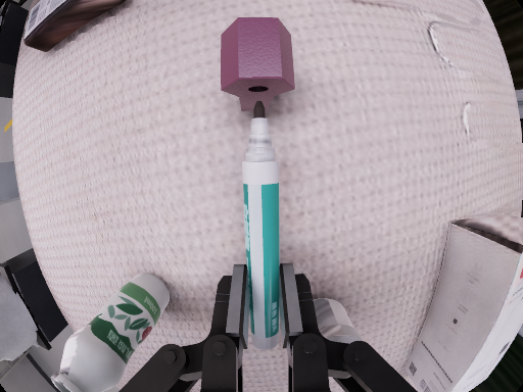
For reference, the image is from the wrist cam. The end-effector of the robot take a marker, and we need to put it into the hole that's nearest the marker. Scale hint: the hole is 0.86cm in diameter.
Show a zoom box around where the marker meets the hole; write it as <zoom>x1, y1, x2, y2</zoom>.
<zoom>190, 50, 300, 160</zoom>
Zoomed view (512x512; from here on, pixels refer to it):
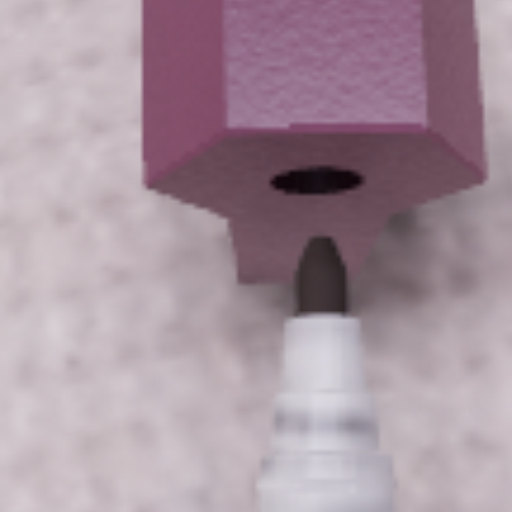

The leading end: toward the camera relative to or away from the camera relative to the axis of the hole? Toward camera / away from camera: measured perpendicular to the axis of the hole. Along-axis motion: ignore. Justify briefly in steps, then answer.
Leading end at [320, 236], hole at [317, 181]
Gap along the axis ≈ 4.8 mm
Pushed straight in, it lands at [318, 188]
Its miss has a component of 7.4 px away from the camera
Scale that way ≈ 3.03 px/mm
Offset = 7.4 / 3.03 = 2.4 mm
Final answer: Away

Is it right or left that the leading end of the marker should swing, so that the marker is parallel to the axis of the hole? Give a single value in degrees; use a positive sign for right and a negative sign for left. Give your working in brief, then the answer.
Leading end at [320, 236]
20 mm back along its center line: [325, 445]
If it were straight, that would be at [328, 445]
The difference has a component of 2.3 px left
At about 10.82 px/mm, that's 2.3 / 10.82 = 0.2 mm
Its rear end leans asin(0.2 / 20) = 1° that way, so its leading end points right
Final answer: -1

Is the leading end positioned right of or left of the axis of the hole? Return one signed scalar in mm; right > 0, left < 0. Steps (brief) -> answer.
Leading end at [320, 236], hole at [317, 181]
Gap along the axis ≈ 4.8 mm
Pushed straight in, it lands at [318, 188]
Its miss has a component of 0.9 px right
Scale that way ≈ 10.79 px/mm
Offset = 0.9 / 10.79 = 0.1 mm
Final answer: 0.1
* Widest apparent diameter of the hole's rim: 94 px
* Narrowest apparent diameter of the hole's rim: 27 px
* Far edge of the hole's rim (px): [317, 194]
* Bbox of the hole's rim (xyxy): [270, 167, 364, 194]
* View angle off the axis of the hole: 73°
